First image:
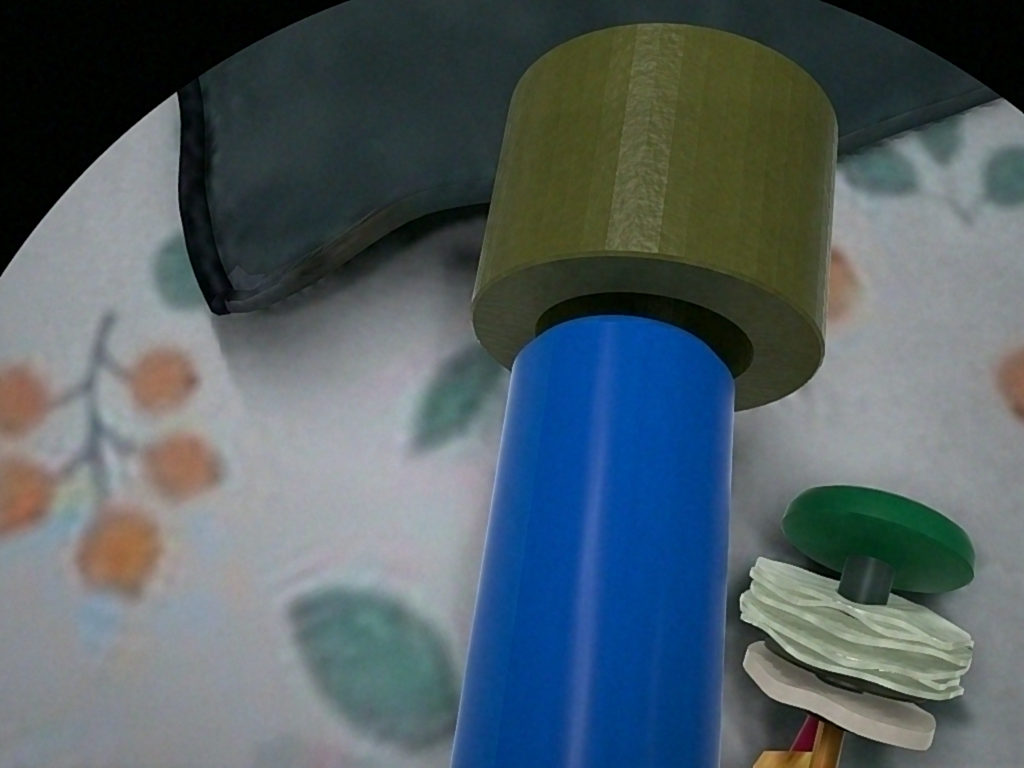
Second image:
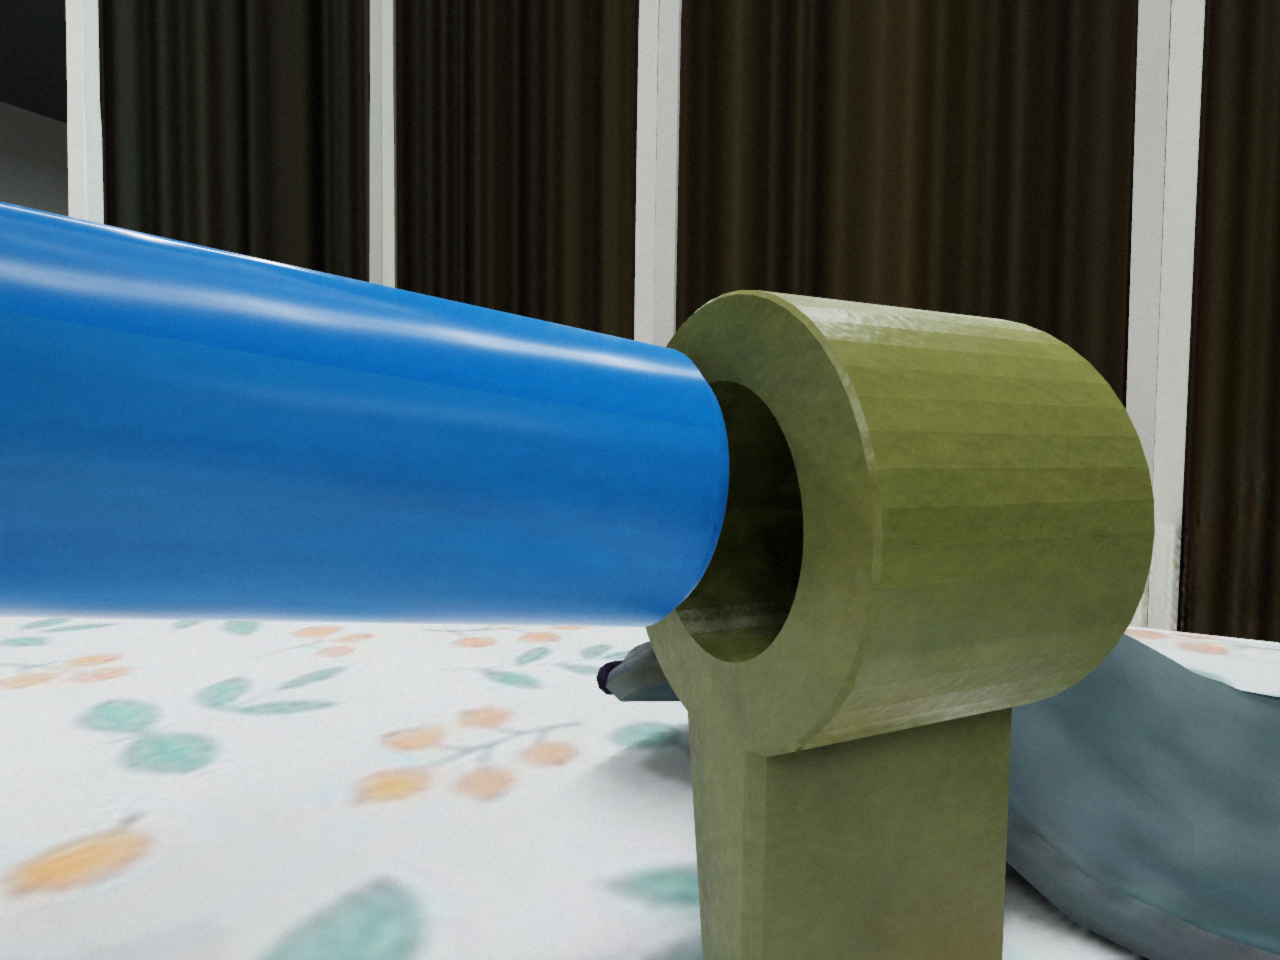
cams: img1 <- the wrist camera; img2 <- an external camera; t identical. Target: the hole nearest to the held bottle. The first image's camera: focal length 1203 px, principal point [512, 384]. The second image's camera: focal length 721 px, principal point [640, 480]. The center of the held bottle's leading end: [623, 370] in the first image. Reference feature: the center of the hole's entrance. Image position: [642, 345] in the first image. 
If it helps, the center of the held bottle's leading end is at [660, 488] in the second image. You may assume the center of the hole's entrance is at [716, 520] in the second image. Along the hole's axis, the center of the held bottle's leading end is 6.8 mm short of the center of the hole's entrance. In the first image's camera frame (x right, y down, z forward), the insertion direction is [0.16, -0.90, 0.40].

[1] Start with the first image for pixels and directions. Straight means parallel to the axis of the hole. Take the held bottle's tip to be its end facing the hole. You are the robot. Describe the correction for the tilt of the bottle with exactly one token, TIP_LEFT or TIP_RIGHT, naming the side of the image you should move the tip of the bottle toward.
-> TIP_RIGHT
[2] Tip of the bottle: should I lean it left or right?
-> Right.
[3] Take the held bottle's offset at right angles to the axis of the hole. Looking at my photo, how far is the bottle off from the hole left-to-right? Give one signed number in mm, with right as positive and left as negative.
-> -2.6 mm
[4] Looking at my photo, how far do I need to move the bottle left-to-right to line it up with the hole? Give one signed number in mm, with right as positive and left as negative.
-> +2.6 mm
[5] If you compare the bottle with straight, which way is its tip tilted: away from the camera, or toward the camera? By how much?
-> Away from the camera, 7 degrees
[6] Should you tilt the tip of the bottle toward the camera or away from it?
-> toward
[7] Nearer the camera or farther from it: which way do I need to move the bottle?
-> Farther from it.
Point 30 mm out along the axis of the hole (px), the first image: [620, 519]
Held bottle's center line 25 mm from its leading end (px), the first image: [609, 513]
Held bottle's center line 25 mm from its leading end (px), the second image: [466, 465]
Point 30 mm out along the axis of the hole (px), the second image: [484, 529]
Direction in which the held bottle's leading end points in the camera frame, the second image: [0.89, 0.11, 0.45]
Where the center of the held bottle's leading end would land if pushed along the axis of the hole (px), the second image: [706, 487]
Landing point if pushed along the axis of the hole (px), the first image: [628, 332]
